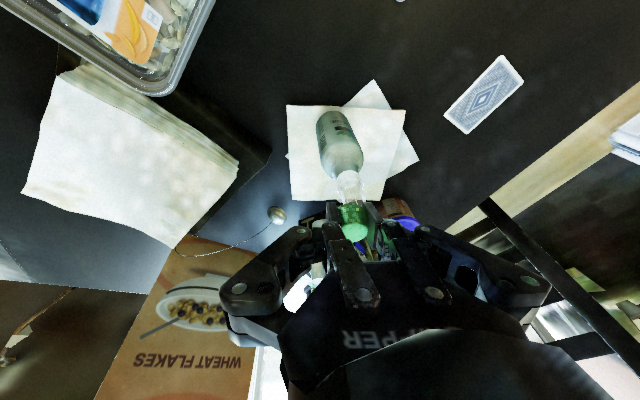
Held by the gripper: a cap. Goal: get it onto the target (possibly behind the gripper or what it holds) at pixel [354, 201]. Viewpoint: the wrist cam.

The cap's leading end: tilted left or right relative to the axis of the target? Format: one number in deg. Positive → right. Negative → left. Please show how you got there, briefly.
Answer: Leading end at (348, 214)
10 mm back along its center line: (350, 223)
If it were straight, that would be at (350, 223)
The difference has a component of 0.1 px left
At about 1.29 px/mm, that's 0.1 / 1.29 = 0.1 mm
Its tail end leans asin(0.1 / 10) = 1° that way, so its leading end points right
Final answer: 1
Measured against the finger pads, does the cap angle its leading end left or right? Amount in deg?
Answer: Left, 1°
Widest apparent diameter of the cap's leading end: 31 px
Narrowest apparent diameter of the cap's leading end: 21 px
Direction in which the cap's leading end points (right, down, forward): [-0.06, -0.66, 0.75]
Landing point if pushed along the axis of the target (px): (345, 201)
